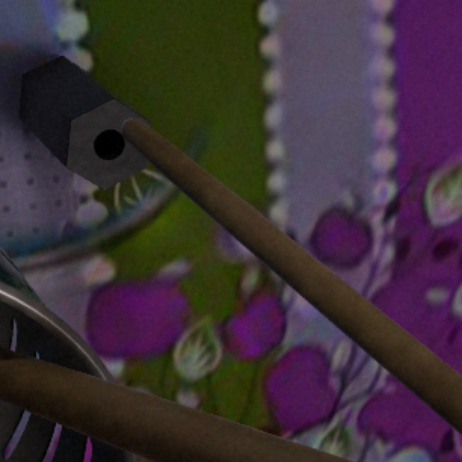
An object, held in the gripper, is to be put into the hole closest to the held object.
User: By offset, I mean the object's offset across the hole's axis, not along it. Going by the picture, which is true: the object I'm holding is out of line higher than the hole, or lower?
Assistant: higher
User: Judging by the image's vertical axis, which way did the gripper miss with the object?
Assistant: Up
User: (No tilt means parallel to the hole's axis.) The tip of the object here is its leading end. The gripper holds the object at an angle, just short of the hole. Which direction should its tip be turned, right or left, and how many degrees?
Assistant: Right, 6.1 degrees
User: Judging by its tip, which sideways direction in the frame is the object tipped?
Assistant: Left
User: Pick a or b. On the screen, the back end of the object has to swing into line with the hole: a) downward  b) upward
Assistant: b
